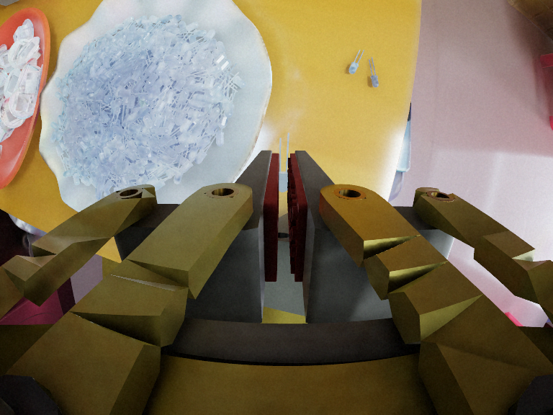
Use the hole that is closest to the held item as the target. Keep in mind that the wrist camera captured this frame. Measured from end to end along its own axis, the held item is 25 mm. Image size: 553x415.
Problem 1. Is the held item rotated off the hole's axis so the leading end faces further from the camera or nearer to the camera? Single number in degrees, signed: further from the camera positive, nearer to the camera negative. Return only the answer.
5
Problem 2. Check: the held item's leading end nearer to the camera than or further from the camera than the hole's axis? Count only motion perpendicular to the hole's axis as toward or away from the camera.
nearer
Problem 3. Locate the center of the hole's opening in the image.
(280, 235)
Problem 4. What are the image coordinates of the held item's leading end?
(282, 192)
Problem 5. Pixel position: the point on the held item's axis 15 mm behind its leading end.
(283, 157)
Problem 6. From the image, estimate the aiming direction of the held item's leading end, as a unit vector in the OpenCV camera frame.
[-0.04, 0.96, 0.28]
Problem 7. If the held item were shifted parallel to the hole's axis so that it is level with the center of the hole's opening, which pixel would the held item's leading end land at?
(281, 239)
